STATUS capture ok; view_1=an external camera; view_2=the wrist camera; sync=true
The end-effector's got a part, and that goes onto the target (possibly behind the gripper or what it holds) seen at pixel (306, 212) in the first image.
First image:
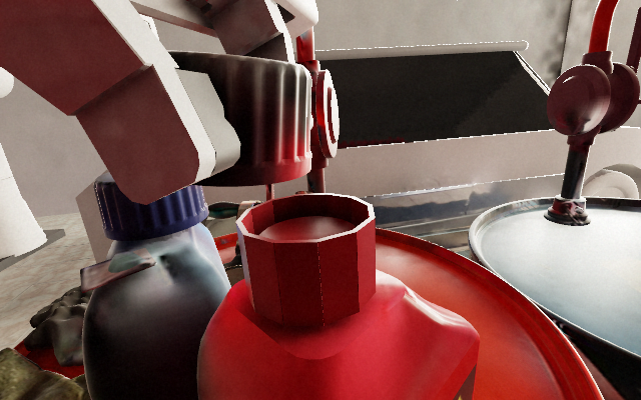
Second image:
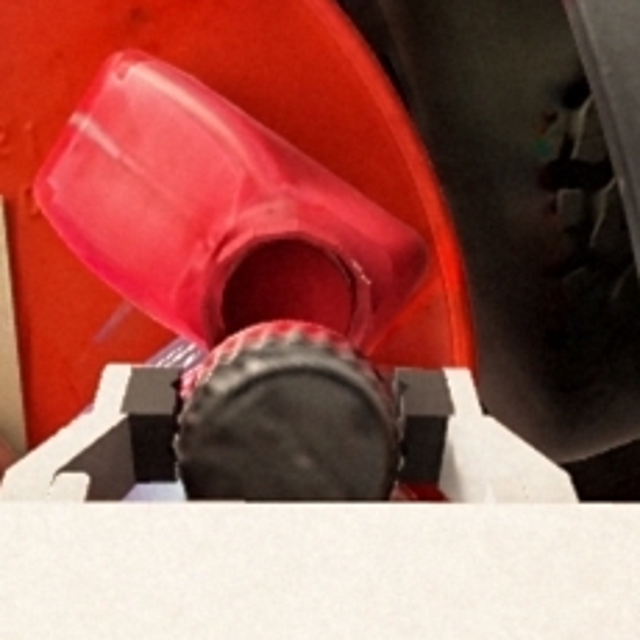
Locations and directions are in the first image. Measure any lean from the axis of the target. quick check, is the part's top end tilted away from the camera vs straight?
no

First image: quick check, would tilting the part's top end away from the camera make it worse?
no

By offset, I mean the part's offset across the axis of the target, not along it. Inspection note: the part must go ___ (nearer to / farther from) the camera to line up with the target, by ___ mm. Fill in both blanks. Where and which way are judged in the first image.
Nearer to, 8 mm

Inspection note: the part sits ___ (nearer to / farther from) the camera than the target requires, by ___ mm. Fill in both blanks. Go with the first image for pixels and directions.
Farther from, 8 mm

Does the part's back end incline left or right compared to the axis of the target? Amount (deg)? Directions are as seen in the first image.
7° right
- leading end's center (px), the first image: (231, 163)
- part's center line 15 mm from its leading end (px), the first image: (230, 107)
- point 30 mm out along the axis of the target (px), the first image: (296, 101)
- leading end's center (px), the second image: (288, 426)
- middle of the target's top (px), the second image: (287, 316)
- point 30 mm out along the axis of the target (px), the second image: (289, 352)
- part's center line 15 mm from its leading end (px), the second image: (288, 442)
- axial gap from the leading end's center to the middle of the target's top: 15 mm
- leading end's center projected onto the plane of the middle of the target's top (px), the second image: (287, 404)
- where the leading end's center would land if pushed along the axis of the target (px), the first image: (239, 212)

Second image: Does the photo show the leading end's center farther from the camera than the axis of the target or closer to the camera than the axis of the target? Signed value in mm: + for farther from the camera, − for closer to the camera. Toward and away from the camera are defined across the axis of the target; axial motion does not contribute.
20

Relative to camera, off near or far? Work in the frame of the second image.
Far
